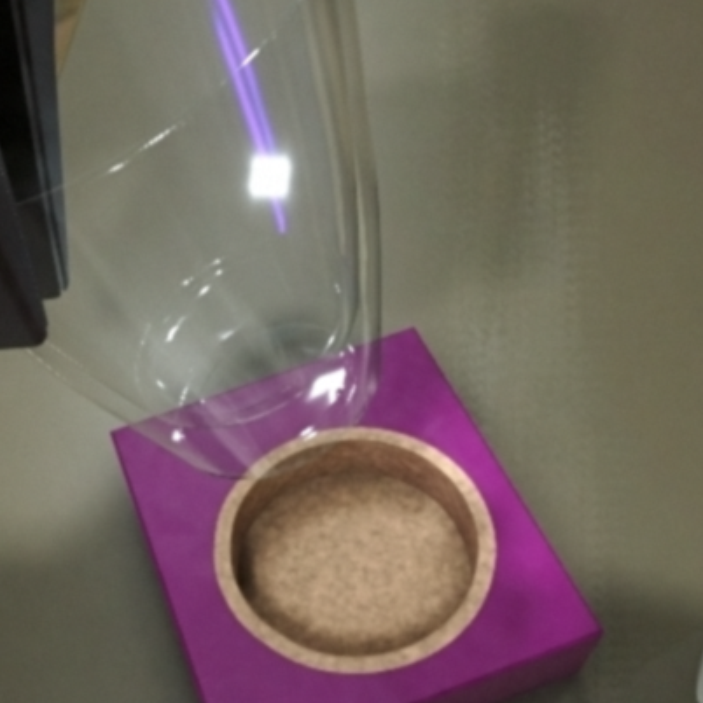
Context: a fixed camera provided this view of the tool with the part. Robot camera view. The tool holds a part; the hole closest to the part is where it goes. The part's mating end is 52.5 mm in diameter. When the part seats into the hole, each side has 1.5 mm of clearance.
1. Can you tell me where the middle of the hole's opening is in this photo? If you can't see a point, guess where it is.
(352,540)
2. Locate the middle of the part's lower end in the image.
(276,389)
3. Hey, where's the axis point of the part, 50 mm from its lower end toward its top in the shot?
(158,187)
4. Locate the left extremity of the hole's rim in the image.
(229,547)
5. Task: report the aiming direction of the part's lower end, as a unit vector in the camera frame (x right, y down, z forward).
[0.38, 0.50, 0.78]
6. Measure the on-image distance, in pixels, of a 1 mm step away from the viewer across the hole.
3.9
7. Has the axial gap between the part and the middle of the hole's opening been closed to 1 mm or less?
No
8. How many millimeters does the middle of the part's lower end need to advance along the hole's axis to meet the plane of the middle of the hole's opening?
32.9 mm
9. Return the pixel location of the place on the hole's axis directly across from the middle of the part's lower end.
(353,457)
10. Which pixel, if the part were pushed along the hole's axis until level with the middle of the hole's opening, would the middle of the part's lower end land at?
(286,477)
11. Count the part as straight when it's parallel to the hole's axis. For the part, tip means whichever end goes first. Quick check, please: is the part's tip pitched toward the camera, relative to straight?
Yes
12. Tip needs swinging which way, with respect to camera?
Away from the camera.
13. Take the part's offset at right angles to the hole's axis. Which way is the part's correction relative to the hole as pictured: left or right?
Right
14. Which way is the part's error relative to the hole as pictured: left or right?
Left
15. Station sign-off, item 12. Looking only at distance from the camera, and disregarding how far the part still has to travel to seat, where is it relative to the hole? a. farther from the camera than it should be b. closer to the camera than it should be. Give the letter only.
a
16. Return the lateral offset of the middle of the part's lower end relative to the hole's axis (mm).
22.9 mm
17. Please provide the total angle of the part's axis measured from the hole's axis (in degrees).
18°
